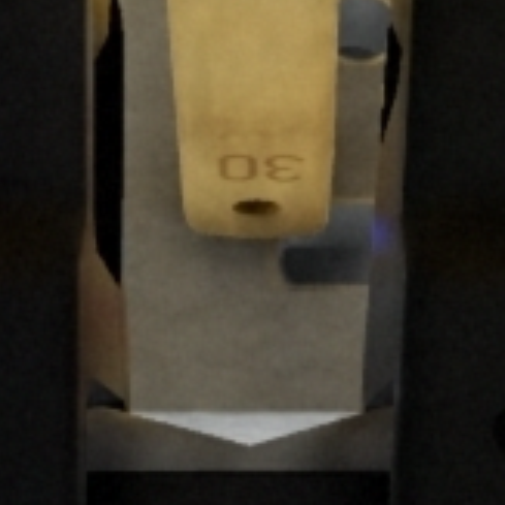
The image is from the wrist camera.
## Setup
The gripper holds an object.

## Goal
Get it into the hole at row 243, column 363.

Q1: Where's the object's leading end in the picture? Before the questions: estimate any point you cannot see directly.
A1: (257, 215)

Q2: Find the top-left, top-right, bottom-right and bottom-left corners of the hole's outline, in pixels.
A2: (280, 203), (444, 204), (448, 285), (279, 284)

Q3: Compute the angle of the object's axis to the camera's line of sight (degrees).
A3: 21 deg

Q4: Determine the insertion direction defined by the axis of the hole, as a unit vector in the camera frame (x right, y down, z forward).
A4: [-0.03, 0.52, 0.85]

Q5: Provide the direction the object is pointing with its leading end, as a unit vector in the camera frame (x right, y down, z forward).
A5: [-0.03, 0.54, 0.84]

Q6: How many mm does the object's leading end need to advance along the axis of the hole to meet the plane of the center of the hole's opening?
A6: 1 mm

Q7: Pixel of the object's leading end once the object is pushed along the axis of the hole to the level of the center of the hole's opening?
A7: (257, 217)

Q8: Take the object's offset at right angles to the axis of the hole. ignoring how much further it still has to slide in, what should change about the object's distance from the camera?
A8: make it closer

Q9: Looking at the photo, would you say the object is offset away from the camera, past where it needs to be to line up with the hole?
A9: Yes

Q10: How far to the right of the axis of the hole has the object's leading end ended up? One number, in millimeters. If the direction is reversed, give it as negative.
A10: -19

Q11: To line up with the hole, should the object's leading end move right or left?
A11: Right
